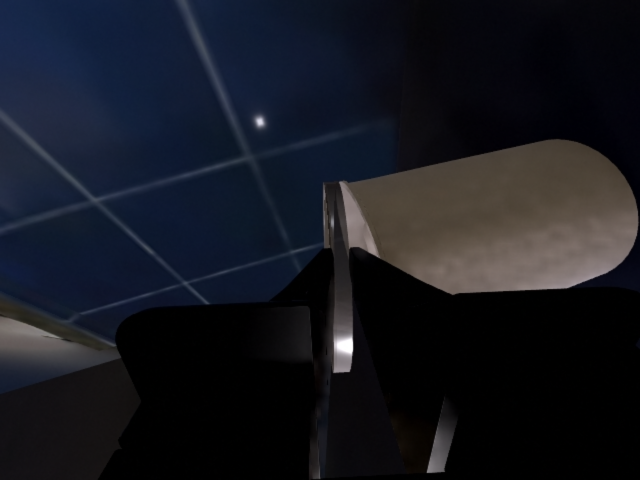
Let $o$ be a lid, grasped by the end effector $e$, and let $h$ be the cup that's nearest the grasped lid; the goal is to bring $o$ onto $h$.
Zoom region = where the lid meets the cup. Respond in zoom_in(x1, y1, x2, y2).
zoom_in(190, 150, 520, 480)
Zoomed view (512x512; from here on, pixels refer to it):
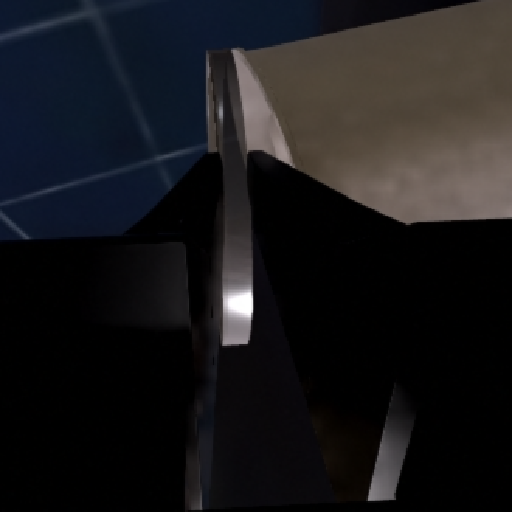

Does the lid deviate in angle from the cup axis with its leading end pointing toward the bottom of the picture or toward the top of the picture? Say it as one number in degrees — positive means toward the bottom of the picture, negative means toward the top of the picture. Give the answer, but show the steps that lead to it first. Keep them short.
Leading end at (233, 190)
10 mm back along its center line: (209, 191)
If it were straight, that would be at (210, 197)
The difference has a component of 5.8 px toward the top of the picture
At about 2.43 px/mm, that's 5.8 / 2.43 = 2.4 mm
Its rear end leans asin(2.4 / 10) = 14° that way, so its leading end points toward the bottom of the picture
So: 14

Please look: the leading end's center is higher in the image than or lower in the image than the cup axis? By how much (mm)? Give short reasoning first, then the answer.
Leading end at (233, 190), cup at (266, 182)
Gap along the axis ≈ 14.1 mm
Pushed straight on, it lands at (265, 180)
Its miss has a component of 1.6 px toward the top of the picture
Scale that way ≈ 2.43 px/mm
Offset = 1.6 / 2.43 = 0.7 mm
So: higher, 0.7 mm
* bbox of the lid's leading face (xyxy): [223, 49, 252, 344]
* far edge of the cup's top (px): (251, 186)
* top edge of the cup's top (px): (227, 57)
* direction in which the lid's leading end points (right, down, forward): [1.00, -0.05, 0.01]
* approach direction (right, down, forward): [0.96, -0.28, 0.04]
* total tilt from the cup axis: 14 degrees
